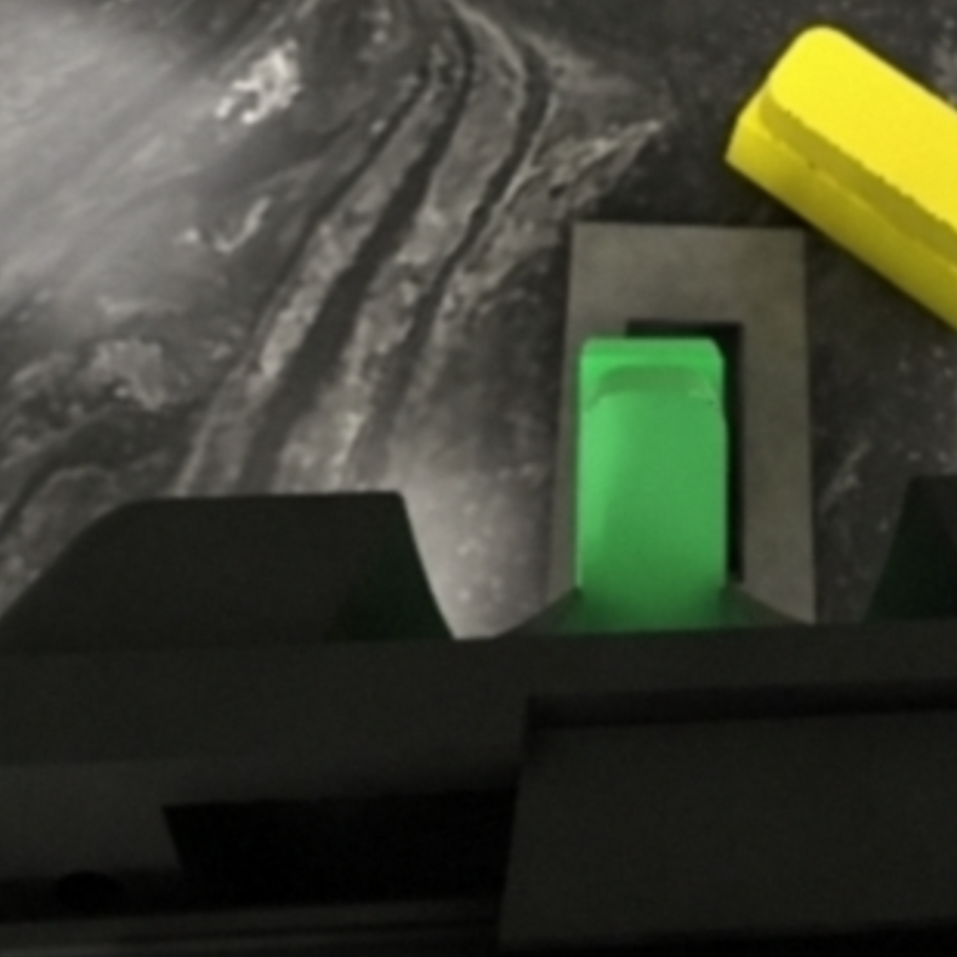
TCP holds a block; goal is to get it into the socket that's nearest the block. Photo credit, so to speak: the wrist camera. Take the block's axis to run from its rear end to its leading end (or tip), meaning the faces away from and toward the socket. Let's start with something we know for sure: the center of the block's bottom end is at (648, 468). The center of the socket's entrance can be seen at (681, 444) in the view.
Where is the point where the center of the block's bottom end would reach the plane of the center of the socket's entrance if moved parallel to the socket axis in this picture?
(648, 462)
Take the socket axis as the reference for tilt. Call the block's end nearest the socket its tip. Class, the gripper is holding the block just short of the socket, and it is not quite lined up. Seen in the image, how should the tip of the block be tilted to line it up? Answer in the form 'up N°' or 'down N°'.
down 16°
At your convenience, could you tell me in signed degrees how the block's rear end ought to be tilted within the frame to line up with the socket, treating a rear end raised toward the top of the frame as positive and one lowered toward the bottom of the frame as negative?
+16°
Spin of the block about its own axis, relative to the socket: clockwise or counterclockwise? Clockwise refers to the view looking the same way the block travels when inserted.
Counterclockwise
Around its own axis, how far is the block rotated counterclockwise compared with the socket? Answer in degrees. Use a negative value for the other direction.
2
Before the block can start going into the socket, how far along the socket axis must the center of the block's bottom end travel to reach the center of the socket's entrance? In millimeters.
Hard to tell from nearly end-on: roughly 14 to 35 mm. A side view would settle it.
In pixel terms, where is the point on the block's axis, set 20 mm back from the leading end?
(650, 505)
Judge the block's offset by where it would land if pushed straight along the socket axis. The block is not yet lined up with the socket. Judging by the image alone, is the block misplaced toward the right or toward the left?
Toward the left
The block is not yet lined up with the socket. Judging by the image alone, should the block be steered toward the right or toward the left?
Toward the right
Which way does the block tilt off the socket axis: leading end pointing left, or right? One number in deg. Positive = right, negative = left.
-1
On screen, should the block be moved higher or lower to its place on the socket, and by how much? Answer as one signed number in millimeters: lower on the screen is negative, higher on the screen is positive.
+4.4 mm
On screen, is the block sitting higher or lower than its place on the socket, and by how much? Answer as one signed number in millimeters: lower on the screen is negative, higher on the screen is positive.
-4.4 mm
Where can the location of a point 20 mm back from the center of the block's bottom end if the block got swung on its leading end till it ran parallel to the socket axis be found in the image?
(649, 477)
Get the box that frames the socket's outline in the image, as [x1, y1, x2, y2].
[612, 318, 745, 584]
